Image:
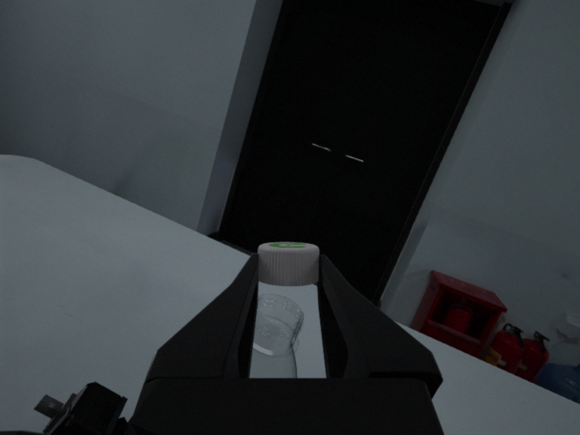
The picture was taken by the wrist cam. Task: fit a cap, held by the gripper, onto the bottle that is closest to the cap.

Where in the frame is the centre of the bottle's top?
(279, 308)

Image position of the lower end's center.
(288, 278)

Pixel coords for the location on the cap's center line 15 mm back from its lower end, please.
(288, 249)

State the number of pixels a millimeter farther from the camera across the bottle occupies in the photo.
1.0

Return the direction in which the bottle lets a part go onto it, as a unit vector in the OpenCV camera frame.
[-0.31, 0.92, 0.25]

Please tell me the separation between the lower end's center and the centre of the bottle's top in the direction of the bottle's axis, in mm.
17.6 mm

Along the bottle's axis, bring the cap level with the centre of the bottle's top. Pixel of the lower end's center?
(277, 307)

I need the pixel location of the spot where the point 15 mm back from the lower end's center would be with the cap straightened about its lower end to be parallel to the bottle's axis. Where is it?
(297, 252)

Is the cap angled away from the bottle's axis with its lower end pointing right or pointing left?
right

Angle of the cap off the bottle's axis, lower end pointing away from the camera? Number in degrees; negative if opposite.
-11

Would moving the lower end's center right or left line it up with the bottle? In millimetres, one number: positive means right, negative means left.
1.0

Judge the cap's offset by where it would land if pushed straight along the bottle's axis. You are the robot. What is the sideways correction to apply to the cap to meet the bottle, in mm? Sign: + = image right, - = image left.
+1.0 mm
